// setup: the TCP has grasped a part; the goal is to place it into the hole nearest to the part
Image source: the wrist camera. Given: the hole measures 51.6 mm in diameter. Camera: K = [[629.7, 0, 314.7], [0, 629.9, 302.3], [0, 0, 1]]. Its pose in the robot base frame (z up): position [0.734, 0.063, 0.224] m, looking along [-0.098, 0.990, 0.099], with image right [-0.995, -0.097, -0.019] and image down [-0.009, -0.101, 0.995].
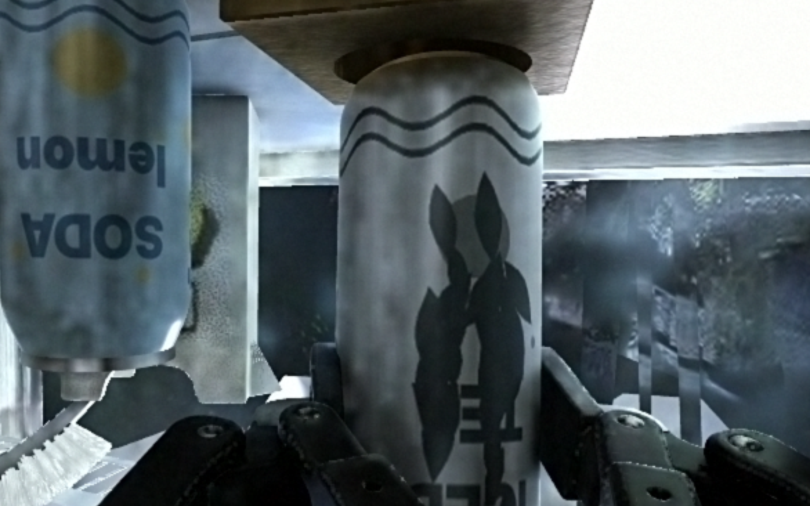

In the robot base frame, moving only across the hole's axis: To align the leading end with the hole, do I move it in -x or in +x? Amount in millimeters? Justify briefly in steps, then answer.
Move right ≈ -2.6 mm, along [-0.96, -0.27, 0.00]
Move away from the camera ≈ 3.6 mm, along [-0.27, 0.96, 0.00]
x: -2.6 × -0.96 + 3.6 × -0.27 = 1.5 mm
Answer: +x, 1.5 mm
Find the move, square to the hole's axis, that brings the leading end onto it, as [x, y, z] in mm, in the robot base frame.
[1.5, 4.1, 0.0]
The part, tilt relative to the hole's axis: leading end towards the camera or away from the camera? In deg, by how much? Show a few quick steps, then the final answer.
If it were straight, the part would be seen about 76° from end-on
It's seen about 68° from end-on
Its rear end leans 76 - 68 = 8° towards the camera, so its leading end points away from the camera
Answer: Away, 8 degrees
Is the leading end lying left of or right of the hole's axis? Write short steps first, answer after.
Leading end at (439, 82), hole at (429, 69)
Gap along the axis ≈ 4.3 mm
Pushed straight in, it lands at (439, 65)
Its miss has a component of 10.1 px right
Scale that way ≈ 3.88 px/mm
Offset = 10.1 / 3.88 = 2.6 mm
Answer: Right
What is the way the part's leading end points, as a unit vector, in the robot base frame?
[-0.02, 0.14, -0.99]
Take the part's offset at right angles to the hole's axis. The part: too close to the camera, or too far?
Too close
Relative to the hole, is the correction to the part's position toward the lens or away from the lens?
Away from the lens
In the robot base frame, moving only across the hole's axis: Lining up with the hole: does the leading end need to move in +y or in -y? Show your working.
Move right ≈ -2.6 mm, along [-0.96, -0.27, 0.00]
Move away from the camera ≈ 3.6 mm, along [-0.27, 0.96, 0.00]
y: -2.6 × -0.27 + 3.6 × 0.96 = 4.2 mm
Answer: +y
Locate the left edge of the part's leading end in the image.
(360, 85)
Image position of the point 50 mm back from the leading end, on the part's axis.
(436, 274)
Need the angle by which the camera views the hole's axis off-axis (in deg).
75 degrees
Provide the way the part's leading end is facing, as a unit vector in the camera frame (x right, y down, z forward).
[0.02, -1.00, 0.04]
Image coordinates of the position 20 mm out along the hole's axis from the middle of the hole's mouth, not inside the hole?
(426, 146)
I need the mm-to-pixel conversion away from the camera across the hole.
1.0
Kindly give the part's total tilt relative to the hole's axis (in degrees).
8 degrees
